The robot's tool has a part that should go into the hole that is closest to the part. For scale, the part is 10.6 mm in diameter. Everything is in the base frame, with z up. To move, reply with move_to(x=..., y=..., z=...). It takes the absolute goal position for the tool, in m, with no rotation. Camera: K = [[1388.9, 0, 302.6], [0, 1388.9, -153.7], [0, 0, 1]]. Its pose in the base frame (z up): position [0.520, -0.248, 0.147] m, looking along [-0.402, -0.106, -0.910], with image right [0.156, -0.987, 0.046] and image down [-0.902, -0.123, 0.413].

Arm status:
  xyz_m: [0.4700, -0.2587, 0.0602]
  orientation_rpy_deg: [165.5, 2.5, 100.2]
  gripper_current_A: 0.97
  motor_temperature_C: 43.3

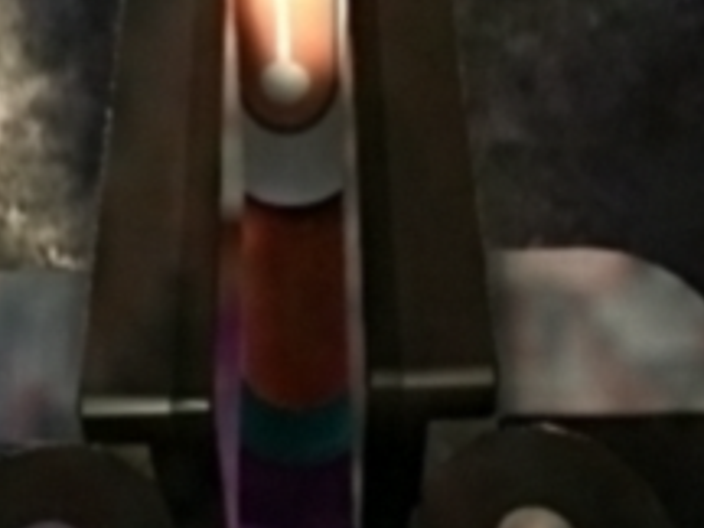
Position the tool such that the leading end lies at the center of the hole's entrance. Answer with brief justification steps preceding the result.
Now at [0.4700, -0.2587, 0.0602]
Move by [-0.0023, 0.0003, 0.0013]
x: 0.4700 - 0.0023 = 0.4677
y: -0.2587 + 0.0003 = -0.2584
z: 0.0602 + 0.0013 = 0.0615
=> move_to(x=0.4677, y=-0.2584, z=0.0615)
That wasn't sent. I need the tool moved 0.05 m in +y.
move_to(x=0.4700, y=-0.2087, z=0.0602)
